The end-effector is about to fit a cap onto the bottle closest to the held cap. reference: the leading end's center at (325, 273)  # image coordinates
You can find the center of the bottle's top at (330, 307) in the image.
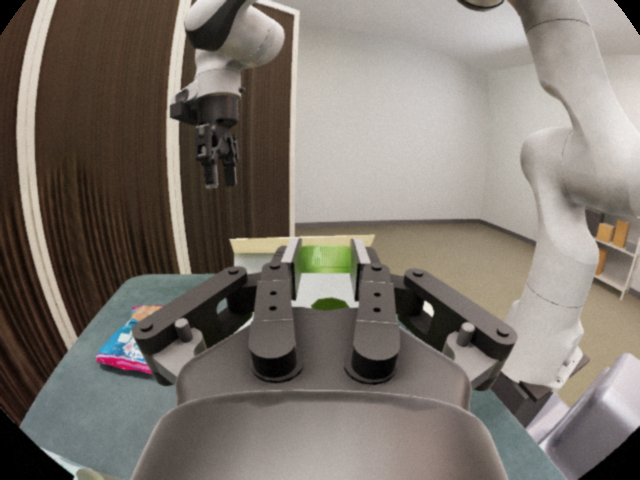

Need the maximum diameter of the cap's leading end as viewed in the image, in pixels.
51 px
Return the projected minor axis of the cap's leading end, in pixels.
1 px
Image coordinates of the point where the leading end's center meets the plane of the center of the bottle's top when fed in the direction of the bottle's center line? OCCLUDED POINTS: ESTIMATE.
(324, 306)
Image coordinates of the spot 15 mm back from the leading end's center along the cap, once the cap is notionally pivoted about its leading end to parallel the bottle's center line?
(326, 249)
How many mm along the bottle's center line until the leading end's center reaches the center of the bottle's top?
23.8 mm
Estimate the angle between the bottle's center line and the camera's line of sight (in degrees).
57°
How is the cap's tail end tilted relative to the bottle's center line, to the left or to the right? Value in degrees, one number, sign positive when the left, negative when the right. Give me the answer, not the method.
2
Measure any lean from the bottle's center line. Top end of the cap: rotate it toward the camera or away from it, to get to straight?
Toward
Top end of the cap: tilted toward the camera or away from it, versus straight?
Away
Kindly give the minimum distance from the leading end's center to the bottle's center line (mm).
3.8 mm
